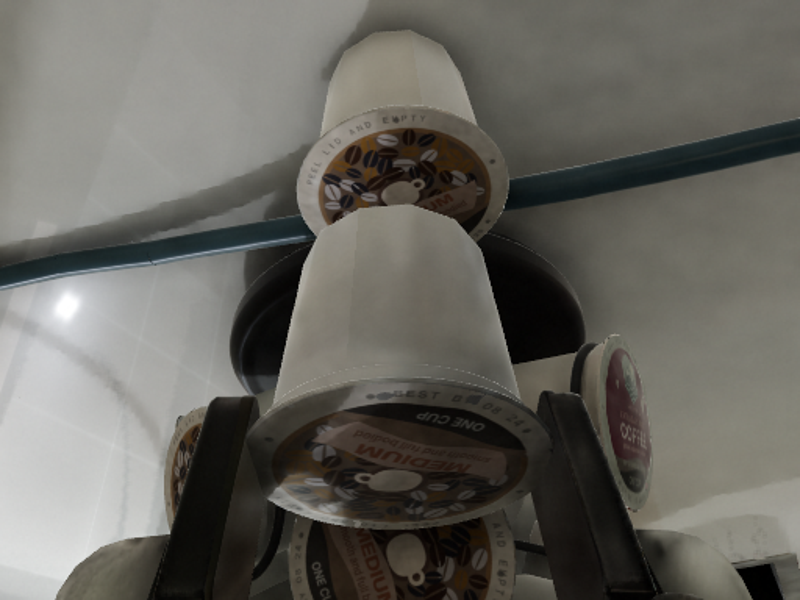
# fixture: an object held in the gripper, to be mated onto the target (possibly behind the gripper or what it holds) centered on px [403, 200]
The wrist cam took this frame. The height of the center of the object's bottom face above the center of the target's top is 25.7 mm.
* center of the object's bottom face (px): (394, 269)
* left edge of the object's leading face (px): (306, 273)
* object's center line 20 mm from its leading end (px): (395, 346)
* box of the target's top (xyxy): [297, 110, 509, 270]
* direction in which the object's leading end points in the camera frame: [-0.02, -0.75, 0.66]
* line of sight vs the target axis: 42°
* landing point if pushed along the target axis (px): (389, 187)
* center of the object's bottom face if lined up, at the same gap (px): (409, 282)
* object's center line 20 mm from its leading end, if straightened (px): (398, 349)

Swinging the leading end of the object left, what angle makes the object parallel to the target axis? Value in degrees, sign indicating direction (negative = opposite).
1

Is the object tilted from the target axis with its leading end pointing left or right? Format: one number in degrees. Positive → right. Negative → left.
1

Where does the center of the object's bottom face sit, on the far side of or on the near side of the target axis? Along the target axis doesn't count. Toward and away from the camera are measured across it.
near side

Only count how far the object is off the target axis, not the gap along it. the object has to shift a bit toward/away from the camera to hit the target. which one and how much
away, 4.2 mm

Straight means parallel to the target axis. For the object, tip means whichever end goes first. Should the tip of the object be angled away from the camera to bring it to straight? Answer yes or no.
no

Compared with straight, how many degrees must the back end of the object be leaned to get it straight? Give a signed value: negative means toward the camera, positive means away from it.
+3°
